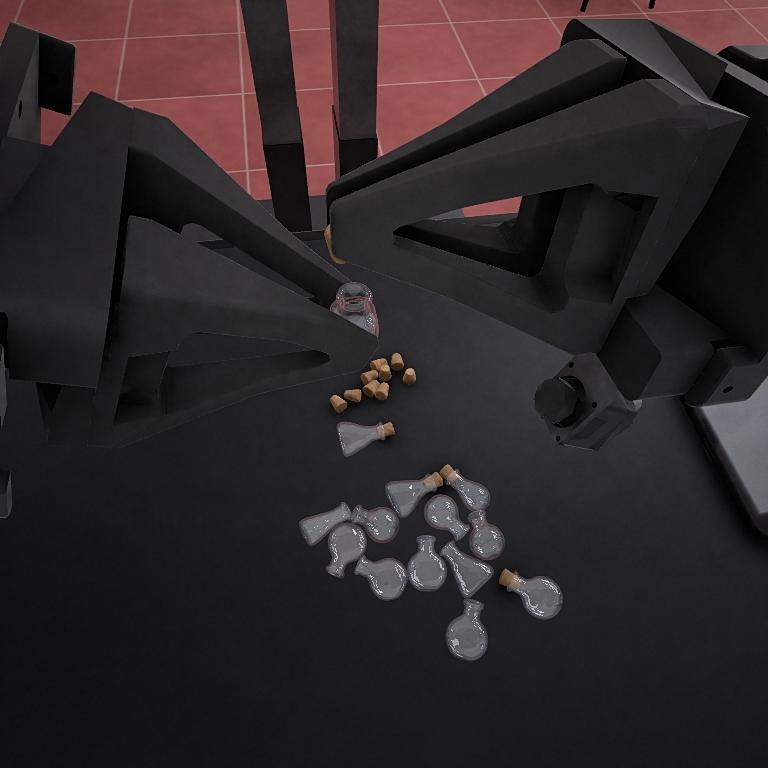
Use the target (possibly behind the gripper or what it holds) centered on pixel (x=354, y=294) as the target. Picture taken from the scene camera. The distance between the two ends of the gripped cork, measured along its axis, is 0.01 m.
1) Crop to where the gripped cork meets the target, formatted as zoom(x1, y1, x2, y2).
zoom(300, 230, 400, 330)
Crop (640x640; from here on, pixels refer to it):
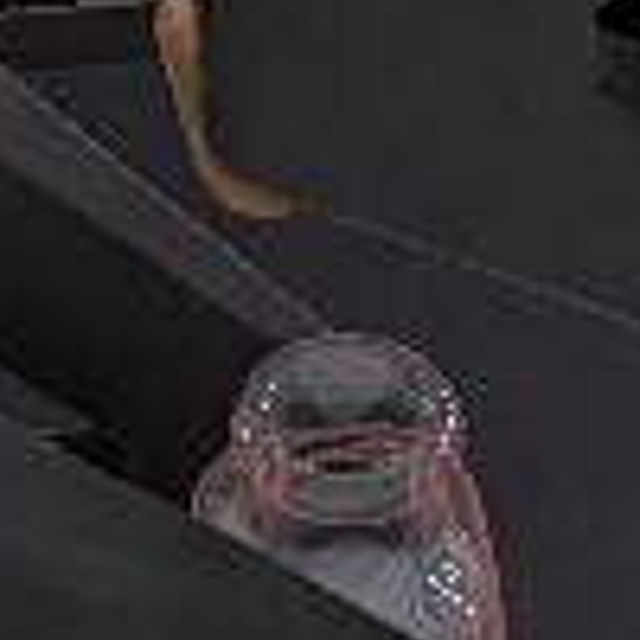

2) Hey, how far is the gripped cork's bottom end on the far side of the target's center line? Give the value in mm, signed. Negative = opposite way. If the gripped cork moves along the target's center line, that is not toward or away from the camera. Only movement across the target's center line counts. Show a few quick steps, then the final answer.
Bottom at (265, 179), target at (348, 413)
Gap along the axis ≈ 12.6 mm
Pushed straight in, it lands at (274, 380)
Its miss has a component of 34.6 px to the far side
Scale that way ≈ 16.6 px/mm
Offset = 34.6 / 16.6 = 2.1 mm
Answer: 2.1

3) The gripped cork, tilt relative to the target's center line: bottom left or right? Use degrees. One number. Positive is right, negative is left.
0

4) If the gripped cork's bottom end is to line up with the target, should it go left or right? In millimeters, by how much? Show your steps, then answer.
Bottom at (265, 179), target at (348, 413)
Gap along the axis ≈ 12.6 mm
Pushed straight in, it lands at (274, 380)
Its miss has a component of 72.8 px left
Scale that way ≈ 21.99 px/mm
Offset = 72.8 / 21.99 = 3.3 mm
Answer: right, 3.3 mm

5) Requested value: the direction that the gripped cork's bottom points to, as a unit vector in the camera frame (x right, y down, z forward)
[-0.03, 0.53, 0.85]

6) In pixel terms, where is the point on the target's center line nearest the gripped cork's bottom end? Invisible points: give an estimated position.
(344, 213)
